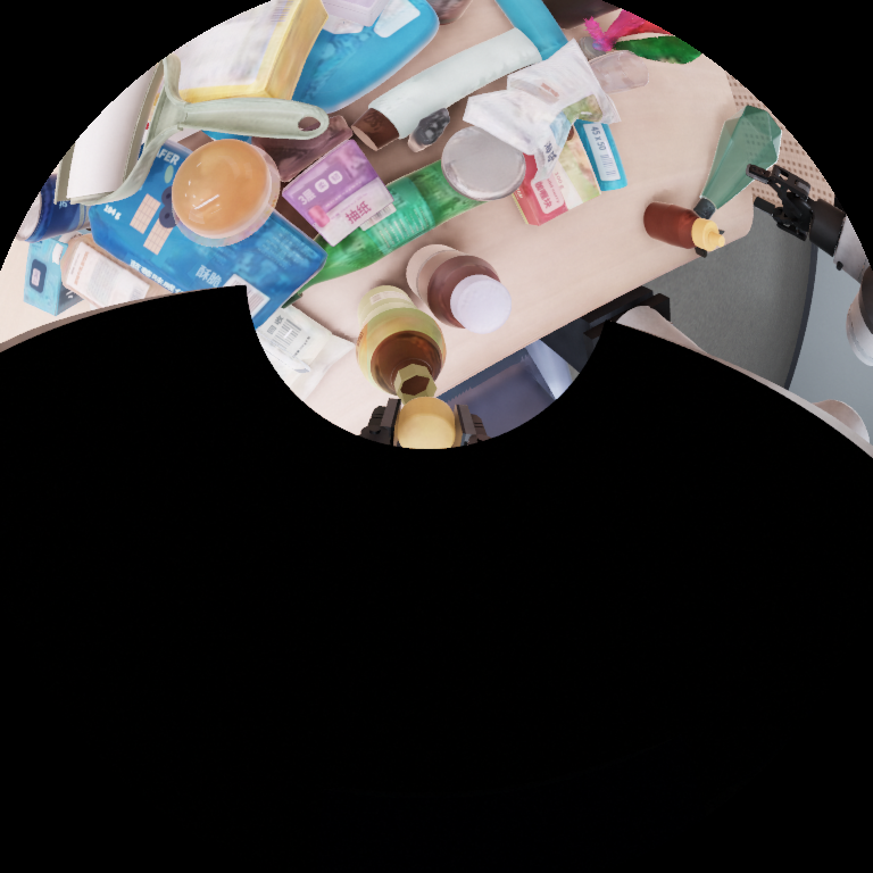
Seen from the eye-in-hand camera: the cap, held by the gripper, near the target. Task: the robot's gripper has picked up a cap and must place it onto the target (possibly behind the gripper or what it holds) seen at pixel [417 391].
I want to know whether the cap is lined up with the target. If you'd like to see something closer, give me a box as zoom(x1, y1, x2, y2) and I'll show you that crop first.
zoom(350, 340, 470, 460)
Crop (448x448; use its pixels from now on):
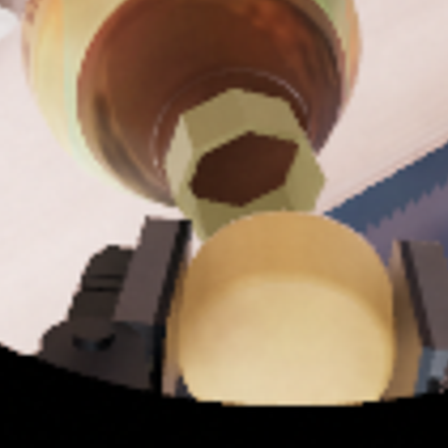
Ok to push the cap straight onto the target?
Not yet. Tilt the cap's tail end 13 deg right and 4 deg away from the camera, pivoting on its leading end. Move the cap 1.5 mm towards the camera. Then guide it straight on.
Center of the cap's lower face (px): (286, 294)
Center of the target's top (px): (251, 190)
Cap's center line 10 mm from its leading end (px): (285, 335)
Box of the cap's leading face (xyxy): [182, 207, 390, 373]
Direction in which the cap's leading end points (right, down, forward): [-0.01, -0.63, 0.78]
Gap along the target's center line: 27.8 mm
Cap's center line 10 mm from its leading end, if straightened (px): (301, 335)
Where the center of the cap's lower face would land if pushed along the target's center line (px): (250, 198)
